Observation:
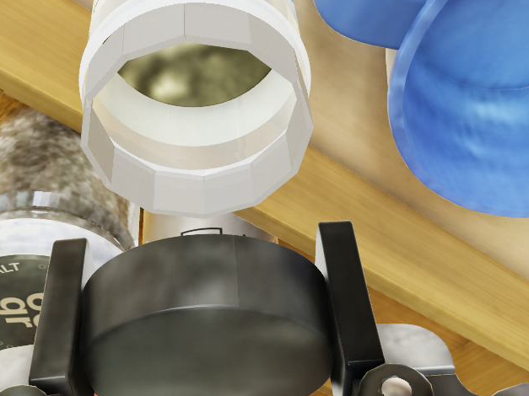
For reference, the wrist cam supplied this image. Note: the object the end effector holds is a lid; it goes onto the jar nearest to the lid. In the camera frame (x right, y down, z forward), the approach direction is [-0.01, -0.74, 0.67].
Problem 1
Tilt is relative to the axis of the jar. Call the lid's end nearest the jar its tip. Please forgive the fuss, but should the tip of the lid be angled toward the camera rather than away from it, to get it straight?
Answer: No
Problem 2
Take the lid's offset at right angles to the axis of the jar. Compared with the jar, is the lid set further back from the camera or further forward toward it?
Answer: Further back
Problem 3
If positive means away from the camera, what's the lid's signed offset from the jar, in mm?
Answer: +29.9 mm
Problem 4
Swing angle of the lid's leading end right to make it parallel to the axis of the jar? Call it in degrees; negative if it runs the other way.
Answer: +0.7
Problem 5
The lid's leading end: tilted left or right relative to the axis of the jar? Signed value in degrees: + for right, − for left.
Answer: -0.7
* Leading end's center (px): [205, 304]
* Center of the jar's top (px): [195, 137]
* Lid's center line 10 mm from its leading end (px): [206, 348]
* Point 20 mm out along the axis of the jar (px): [197, 209]
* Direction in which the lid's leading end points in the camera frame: [-0.02, -0.82, 0.57]
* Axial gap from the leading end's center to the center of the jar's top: 17.9 mm
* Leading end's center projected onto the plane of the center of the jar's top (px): [203, 241]
